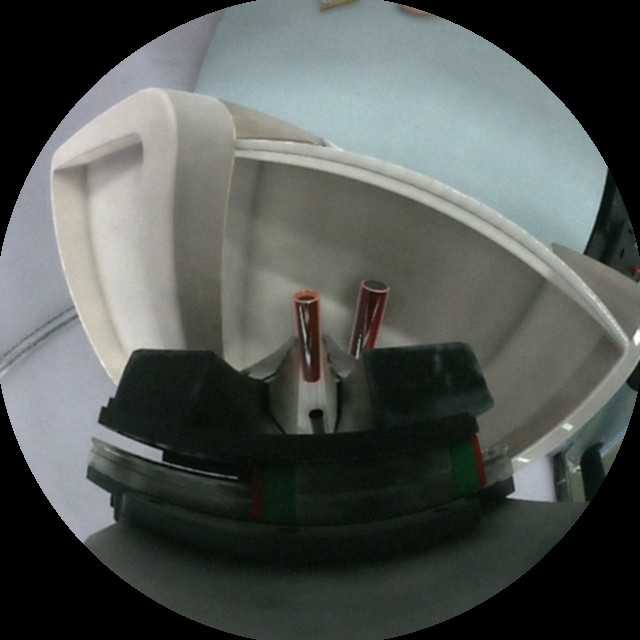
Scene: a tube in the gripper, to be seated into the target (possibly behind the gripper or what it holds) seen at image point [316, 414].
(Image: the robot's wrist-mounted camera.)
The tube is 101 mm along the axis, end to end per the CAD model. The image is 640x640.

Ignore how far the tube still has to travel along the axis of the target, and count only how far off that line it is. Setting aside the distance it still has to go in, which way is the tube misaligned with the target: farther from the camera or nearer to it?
Nearer
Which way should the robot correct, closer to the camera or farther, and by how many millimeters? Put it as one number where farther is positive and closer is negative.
+2.4 mm
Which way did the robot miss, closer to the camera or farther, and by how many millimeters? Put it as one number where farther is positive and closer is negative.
-2.4 mm
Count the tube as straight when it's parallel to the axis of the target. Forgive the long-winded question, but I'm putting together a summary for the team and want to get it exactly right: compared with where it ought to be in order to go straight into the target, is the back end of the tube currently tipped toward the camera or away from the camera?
Toward
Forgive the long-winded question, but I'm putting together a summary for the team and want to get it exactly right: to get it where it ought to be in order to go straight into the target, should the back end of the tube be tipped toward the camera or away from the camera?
Away
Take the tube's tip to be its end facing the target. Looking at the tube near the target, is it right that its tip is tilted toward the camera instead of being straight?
No
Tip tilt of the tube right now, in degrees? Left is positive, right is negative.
+3°
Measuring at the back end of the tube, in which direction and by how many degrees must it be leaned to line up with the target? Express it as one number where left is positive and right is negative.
+3°
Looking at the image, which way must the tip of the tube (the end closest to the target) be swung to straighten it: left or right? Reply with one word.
right
